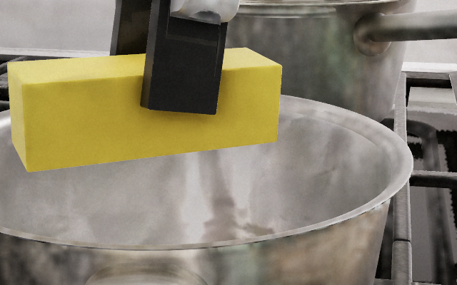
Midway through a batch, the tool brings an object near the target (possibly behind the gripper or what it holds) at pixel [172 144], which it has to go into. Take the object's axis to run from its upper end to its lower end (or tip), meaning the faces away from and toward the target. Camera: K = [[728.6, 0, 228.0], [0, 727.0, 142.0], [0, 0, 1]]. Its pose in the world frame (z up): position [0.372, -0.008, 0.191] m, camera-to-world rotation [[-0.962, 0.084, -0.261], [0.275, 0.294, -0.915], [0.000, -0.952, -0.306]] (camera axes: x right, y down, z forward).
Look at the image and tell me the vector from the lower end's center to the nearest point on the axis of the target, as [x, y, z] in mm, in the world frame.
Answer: [-8.8, -4.0, 0.0]
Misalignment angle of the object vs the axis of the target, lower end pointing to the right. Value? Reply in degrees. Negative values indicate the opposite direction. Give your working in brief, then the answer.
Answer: Lower end at (147, 142)
10 mm back along its center line: (147, 113)
If it were straight, that would be at (146, 112)
The difference has a component of 1.3 px to the right
At about 3.19 px/mm, that's 1.3 / 3.19 = 0.4 mm
Its upper end leans asin(0.4 / 10) = 2° that way, so its lower end points to the left
So: -2
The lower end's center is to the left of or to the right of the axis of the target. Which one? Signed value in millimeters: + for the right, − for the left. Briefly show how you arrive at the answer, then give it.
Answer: Lower end at (147, 142), target at (172, 144)
Gap along the axis ≈ 2.7 mm
Pushed straight in, it lands at (148, 150)
Its miss has a component of 24.5 px to the left
Scale that way ≈ 3.09 px/mm
Offset = 24.5 / 3.09 = 7.9 mm
So: -7.9
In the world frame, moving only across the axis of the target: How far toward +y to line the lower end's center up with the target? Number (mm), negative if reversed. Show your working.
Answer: Move to the right ≈ 7.9 mm, along [-0.98, 0.18, 0.00]
Move away from the viewer ≈ 5.5 mm, along [-0.18, -0.98, 0.00]
y: 7.9 × 0.18 + 5.5 × -0.98 = -4.0 mm
So: -4.0
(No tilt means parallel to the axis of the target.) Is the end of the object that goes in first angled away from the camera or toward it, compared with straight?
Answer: away
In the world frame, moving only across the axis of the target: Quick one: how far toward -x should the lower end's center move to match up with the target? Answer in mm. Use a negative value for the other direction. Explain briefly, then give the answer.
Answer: Move to the right ≈ 7.9 mm, along [-0.98, 0.18, 0.00]
Move away from the viewer ≈ 5.5 mm, along [-0.18, -0.98, 0.00]
x: 7.9 × -0.98 + 5.5 × -0.18 = -8.7 mm
So: 8.7
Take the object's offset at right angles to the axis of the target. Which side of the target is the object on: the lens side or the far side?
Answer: the lens side
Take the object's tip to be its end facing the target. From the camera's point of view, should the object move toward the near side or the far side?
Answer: Toward the far side.
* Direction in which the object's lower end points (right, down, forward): [-0.04, 0.94, 0.35]
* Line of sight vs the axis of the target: 72°
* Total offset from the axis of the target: 9.6 mm
